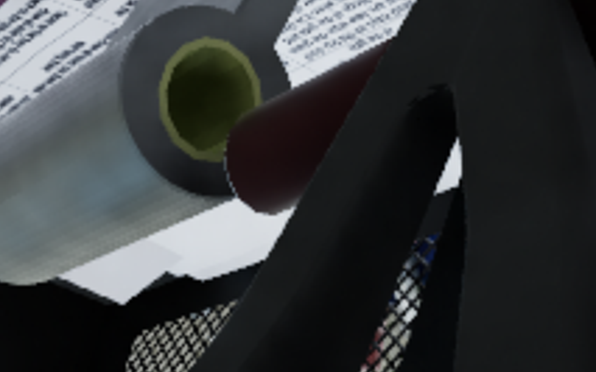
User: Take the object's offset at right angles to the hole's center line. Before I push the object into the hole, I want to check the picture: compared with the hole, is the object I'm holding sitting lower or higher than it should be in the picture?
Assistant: lower
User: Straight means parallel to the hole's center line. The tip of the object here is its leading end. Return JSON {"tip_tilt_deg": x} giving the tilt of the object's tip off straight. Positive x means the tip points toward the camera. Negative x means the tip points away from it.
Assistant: {"tip_tilt_deg": 9}
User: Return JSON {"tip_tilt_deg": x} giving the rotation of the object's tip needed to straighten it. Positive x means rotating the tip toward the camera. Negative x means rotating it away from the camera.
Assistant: {"tip_tilt_deg": -9}
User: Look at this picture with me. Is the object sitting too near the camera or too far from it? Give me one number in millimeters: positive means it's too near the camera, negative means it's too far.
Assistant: +3.0 mm
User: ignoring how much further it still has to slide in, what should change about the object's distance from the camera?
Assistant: make it farther
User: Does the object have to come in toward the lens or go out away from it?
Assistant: out
